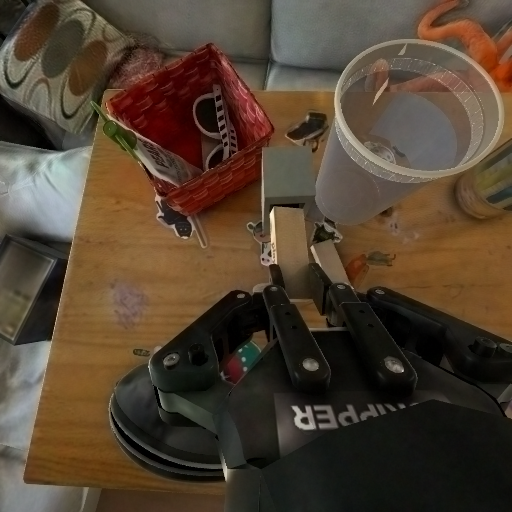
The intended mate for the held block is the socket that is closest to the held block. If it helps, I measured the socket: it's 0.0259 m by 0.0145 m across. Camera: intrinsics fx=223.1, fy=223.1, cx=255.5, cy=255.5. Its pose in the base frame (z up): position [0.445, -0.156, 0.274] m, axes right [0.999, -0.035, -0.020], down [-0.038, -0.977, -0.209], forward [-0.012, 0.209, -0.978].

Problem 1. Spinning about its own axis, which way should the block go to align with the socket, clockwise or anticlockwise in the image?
It should go anticlockwise.

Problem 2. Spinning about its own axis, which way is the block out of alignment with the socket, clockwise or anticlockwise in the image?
It's out clockwise.

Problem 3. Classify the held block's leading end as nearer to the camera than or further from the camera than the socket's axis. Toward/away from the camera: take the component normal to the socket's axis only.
nearer

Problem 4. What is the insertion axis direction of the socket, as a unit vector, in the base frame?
[0.00, 1.00, 0.00]

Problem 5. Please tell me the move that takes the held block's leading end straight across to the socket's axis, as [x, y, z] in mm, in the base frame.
[2.8, 0.0, -15.2]

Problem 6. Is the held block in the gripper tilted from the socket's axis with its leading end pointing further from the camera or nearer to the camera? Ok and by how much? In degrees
8° further

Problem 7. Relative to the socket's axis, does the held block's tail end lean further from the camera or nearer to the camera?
nearer

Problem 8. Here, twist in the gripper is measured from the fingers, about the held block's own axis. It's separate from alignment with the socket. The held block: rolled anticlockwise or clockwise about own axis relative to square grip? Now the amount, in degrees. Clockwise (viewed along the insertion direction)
10° clockwise
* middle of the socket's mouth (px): (286, 207)
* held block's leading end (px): (286, 211)
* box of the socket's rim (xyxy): [271, 203, 302, 211]
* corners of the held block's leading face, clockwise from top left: (273, 205), (303, 208), (297, 216), (269, 214)
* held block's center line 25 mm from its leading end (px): (288, 238)
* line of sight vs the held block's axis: 59°
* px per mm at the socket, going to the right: 1.1
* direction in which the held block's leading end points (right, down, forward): [-0.02, -0.94, 0.34]
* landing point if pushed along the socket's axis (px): (285, 200)
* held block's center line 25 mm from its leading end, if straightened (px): (288, 240)
